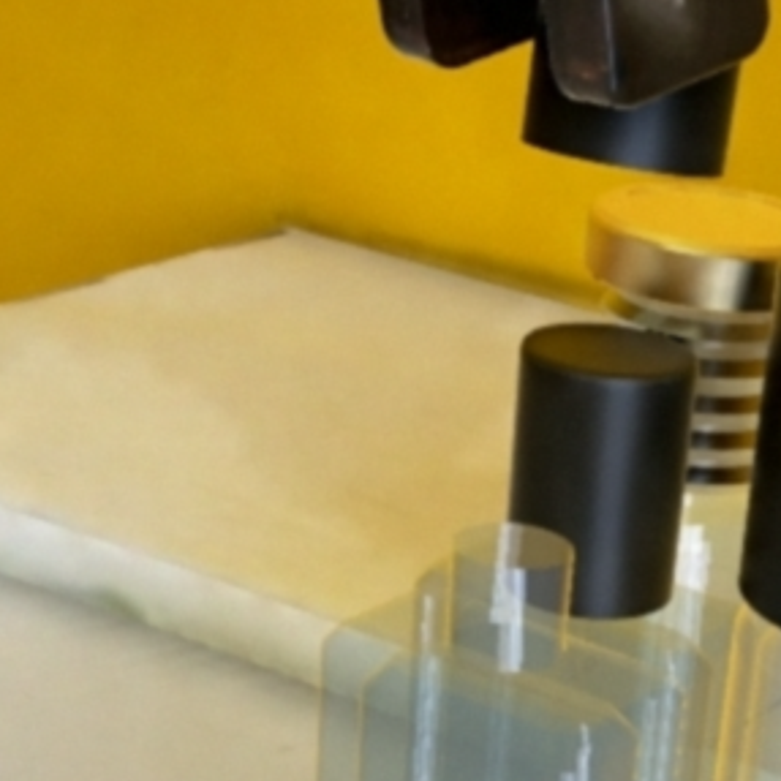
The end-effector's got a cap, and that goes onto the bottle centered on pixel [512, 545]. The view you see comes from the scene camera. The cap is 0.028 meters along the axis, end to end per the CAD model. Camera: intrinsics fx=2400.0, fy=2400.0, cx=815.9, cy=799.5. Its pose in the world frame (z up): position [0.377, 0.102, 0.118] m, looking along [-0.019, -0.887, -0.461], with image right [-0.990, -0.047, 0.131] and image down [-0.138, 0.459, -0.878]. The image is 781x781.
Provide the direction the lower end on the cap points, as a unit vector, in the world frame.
[0.04, 0.14, -0.99]

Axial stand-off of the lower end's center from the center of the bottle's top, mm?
42 mm

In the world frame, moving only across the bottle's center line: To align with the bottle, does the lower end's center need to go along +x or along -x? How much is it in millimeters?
+x, 8 mm

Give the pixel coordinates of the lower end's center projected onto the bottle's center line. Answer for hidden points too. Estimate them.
(544, 138)

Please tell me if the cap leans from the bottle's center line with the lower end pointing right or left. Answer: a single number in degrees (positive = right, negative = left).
-3.3

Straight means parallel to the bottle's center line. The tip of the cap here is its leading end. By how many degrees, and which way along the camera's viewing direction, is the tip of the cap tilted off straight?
7.7° toward the camera

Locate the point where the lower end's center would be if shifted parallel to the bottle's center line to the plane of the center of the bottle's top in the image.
(584, 566)

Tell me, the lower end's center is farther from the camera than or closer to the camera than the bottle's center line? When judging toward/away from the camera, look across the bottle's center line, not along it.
Closer

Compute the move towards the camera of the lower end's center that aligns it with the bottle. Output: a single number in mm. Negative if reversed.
-4

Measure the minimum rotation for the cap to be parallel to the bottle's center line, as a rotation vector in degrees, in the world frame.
[-8, 2, 0]

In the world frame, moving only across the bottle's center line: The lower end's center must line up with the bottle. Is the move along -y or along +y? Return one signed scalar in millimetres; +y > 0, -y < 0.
-3

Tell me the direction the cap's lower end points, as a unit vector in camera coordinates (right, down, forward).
[-0.18, 0.93, 0.33]

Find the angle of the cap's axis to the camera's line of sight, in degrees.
84.6°
